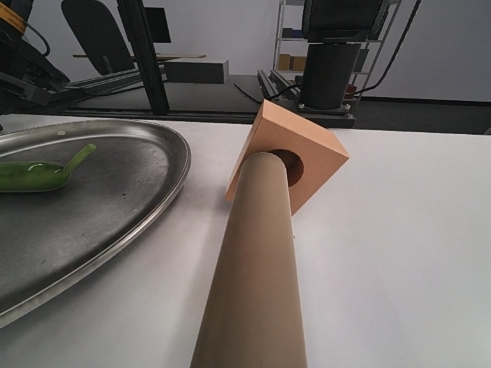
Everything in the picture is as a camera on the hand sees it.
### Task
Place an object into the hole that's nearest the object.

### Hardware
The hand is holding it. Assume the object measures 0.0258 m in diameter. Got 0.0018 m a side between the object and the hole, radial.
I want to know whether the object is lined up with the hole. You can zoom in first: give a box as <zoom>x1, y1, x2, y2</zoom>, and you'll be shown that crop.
<zoom>70, 90, 340, 360</zoom>
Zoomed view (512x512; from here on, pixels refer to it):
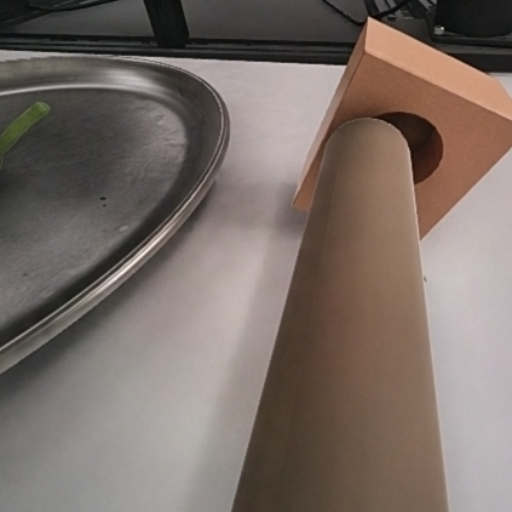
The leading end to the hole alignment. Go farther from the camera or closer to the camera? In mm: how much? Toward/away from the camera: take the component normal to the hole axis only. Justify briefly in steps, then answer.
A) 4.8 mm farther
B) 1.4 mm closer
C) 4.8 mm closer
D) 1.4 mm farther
Leading end at (366, 151), hole at (394, 153)
Gap along the axis ≈ 0.5 mm
Pushed straight in, it lands at (366, 150)
Its miss has a component of 3.6 px closer to the camera
Scale that way ≈ 2.61 px/mm
Offset = 3.6 / 2.61 = 1.4 mm
Answer: D
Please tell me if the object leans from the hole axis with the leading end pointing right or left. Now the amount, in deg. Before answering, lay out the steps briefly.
Leading end at (366, 151)
50 mm back along its center line: (356, 297)
If it were straight, that would be at (358, 299)
The difference has a component of 2.5 px left
At about 5.18 px/mm, that's 2.5 / 5.18 = 0.5 mm
Its tail end leans asin(0.5 / 50) = 1° that way, so its leading end points right
Answer: right, 1°
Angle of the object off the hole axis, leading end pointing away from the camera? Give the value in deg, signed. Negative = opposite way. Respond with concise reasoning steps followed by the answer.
If it were straight, the object would be seen about 35° from end-on
It's seen about 34° from end-on
Its tail end leans 35 - 34 = 1° closer to the camera, so its leading end points farther from the camera
Answer: +1
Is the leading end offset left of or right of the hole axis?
left
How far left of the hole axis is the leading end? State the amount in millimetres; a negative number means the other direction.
+8.6
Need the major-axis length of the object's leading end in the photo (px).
80 px
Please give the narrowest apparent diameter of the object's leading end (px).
67 px
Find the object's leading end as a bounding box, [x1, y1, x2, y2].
[327, 115, 407, 182]
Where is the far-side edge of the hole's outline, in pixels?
(393, 189)
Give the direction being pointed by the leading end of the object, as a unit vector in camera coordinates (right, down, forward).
[0.13, -0.63, 0.77]
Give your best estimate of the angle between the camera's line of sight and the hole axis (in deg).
35°
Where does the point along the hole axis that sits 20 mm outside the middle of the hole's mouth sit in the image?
(397, 197)
